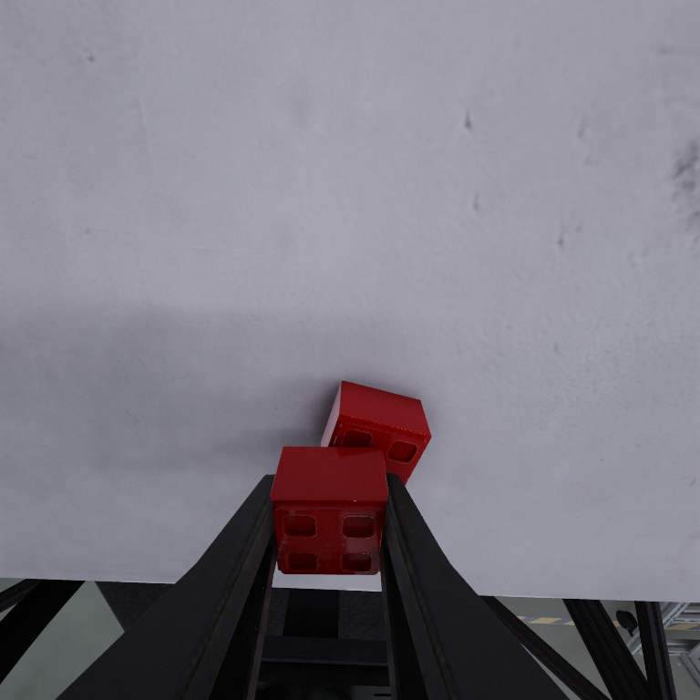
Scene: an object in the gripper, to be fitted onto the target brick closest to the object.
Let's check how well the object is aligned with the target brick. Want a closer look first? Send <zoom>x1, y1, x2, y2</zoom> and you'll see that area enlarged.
<zoom>200, 350, 470, 620</zoom>
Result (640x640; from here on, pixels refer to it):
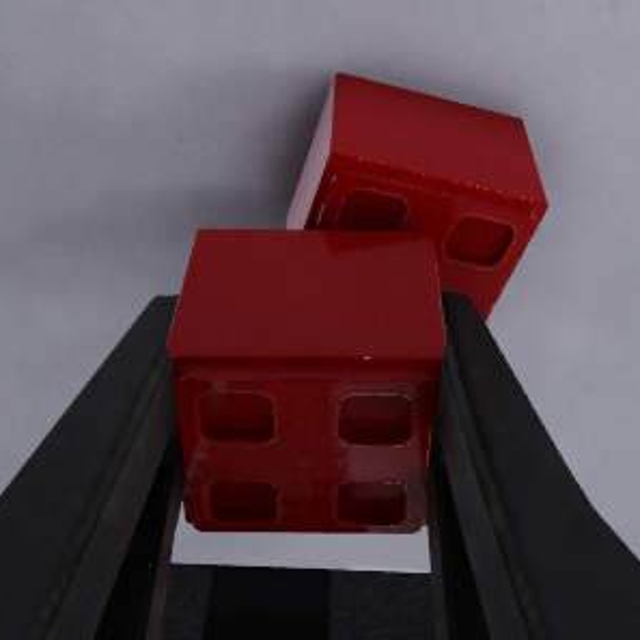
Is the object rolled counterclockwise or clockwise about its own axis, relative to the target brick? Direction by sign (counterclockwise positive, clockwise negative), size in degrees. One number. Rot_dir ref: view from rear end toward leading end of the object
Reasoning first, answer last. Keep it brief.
Across its leading end, its midline runs from (203, 312) to (425, 314)
Matched to the target brick, that would run from (205, 290) to (420, 335)
So it's rolled about 15° counterclockwise
So: 15
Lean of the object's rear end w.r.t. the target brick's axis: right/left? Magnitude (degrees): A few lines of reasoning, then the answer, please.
Leading end at (314, 313)
20 mm back along its center line: (306, 455)
If it were straight, that would be at (304, 457)
The difference has a component of 2.6 px right
At about 8.61 px/mm, that's 2.6 / 8.61 = 0.3 mm
Its rear end leans asin(0.3 / 20) = 1° that way, so its leading end points left
So: Right, 1°
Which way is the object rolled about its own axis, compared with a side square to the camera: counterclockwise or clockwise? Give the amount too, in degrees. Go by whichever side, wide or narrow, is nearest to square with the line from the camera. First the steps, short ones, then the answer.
Across its leading end, its midline runs from (203, 312) to (425, 314)
Square to the camera, that would run from (203, 308) to (425, 318)
So it's rolled about 3° counterclockwise
So: Counterclockwise, 3°
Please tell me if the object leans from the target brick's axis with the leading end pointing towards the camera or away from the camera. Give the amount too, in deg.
Away, 1°
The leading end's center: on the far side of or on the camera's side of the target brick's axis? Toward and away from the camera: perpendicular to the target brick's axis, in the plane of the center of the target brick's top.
Far side
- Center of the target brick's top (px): (407, 269)
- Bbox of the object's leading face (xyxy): [195, 227, 432, 388]
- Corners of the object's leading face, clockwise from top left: (195, 227), (432, 230), (419, 388), (211, 386)
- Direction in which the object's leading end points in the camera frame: [0.00, -0.44, 0.90]
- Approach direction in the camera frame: [0.01, -0.46, 0.89]
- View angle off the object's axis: 49°
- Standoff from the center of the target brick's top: 3.1 mm
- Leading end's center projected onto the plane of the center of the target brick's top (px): (316, 295)
